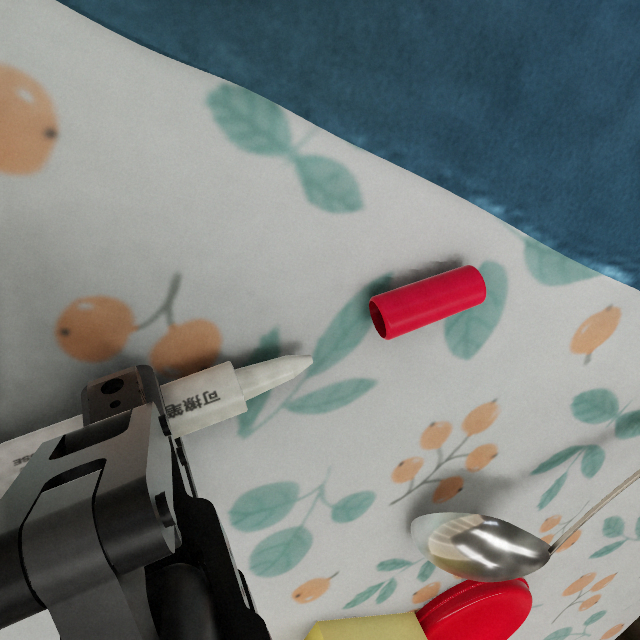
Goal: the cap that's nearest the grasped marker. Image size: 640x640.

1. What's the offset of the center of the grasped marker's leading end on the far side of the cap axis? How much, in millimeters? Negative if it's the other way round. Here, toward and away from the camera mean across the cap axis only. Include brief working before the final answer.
Leading end at [311, 358], cap at [377, 319]
Gap along the axis ≈ 24.5 mm
Pushed straight in, it lands at [377, 334]
Its miss has a component of 5.3 px away from the camera
Scale that way ≈ 0.79 px/mm
Offset = 5.3 / 0.79 = 6.7 mm
Final answer: 6.7
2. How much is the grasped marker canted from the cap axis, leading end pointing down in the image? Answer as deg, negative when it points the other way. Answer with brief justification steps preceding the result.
Leading end at [311, 358]
50 mm back along its center line: [167, 412]
If it were straight, that would be at [168, 411]
The difference has a component of 0.0 px up in the image
At about 3.12 px/mm, that's 0.0 / 3.12 = 0.0 mm
Its rear end leans asin(0.0 / 50) = 0° that way
Final answer: 0
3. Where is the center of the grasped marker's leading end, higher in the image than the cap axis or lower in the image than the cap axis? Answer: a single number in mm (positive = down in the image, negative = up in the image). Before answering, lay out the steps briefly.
Leading end at [311, 358], cap at [377, 319]
Gap along the axis ≈ 24.5 mm
Pushed straight in, it lands at [377, 334]
Its miss has a component of 13.8 px down in the image
Scale that way ≈ 2.93 px/mm
Offset = 13.8 / 2.93 = 4.7 mm
Final answer: 4.7
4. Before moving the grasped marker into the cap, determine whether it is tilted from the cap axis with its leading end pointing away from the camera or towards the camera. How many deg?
3 deg away
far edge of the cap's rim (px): [372, 321]
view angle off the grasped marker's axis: 79 deg
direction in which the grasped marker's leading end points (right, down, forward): [0.92, -0.33, 0.22]
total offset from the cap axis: 8.2 mm
